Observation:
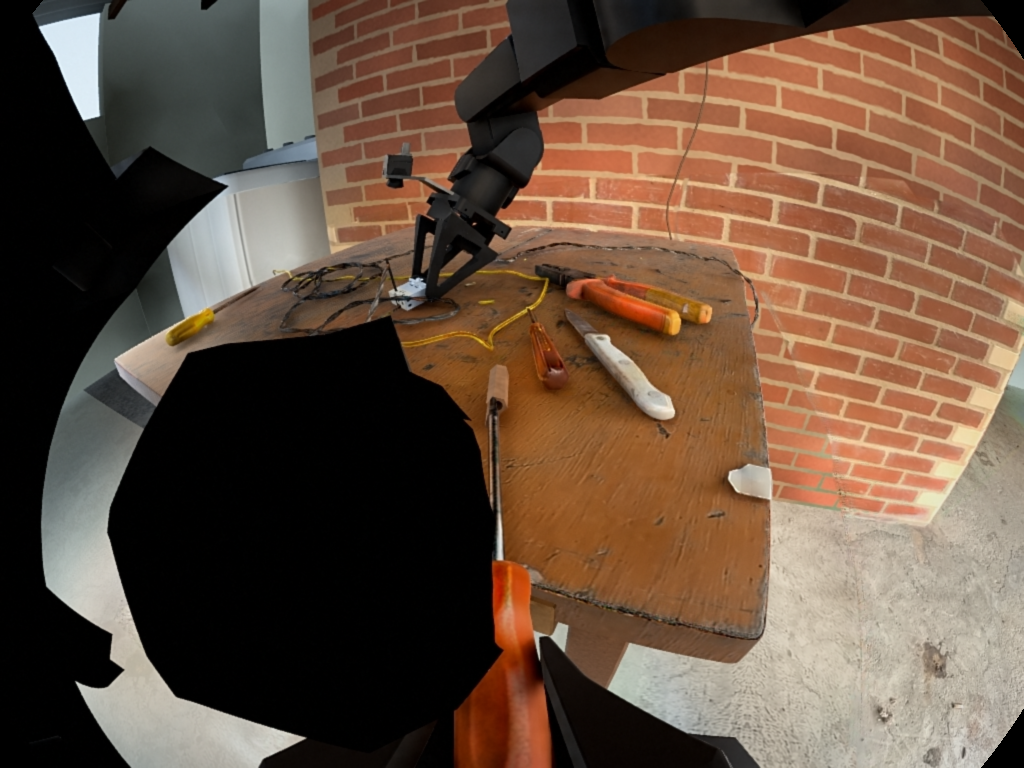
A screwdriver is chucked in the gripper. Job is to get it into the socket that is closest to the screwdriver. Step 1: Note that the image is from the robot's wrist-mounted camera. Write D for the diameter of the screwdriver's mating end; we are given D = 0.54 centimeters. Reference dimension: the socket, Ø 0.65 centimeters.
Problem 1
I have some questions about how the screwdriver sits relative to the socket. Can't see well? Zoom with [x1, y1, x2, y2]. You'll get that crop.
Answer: [430, 330, 530, 430]
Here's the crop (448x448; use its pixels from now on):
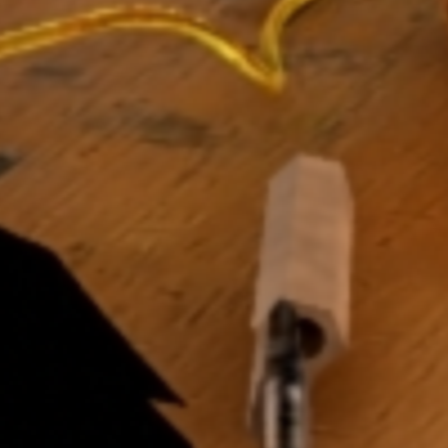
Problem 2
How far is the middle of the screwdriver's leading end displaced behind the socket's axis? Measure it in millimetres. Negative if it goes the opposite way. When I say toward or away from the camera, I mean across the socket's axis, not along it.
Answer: -7.3
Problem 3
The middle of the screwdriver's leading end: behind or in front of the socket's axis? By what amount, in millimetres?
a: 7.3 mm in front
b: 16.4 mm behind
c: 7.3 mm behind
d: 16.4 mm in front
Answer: a
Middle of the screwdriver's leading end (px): [282, 300]
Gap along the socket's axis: 3.3 mm
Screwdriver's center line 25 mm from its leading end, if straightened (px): [270, 427]
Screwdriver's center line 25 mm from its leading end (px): [285, 431]
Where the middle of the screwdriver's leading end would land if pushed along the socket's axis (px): [283, 286]
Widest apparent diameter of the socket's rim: 54 px
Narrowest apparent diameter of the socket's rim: 44 px
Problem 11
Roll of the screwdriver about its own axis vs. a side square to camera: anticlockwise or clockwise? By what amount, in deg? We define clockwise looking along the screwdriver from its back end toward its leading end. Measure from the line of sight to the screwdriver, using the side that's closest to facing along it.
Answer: Can't tell exactly from this view: somewhere between 19° clockwise and 9° anticlockwise. A closer look or another angle would help.
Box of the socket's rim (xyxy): [272, 316, 326, 360]
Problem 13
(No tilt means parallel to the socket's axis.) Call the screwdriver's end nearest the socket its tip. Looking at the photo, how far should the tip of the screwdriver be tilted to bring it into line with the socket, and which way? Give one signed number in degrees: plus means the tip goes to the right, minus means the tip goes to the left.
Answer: 4°
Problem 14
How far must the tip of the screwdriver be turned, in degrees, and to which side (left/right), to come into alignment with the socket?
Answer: 4 degrees, right
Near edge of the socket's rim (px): [301, 316]
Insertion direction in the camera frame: [0.01, -0.51, 0.86]
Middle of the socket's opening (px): [299, 338]
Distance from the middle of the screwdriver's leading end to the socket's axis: 7.7 mm
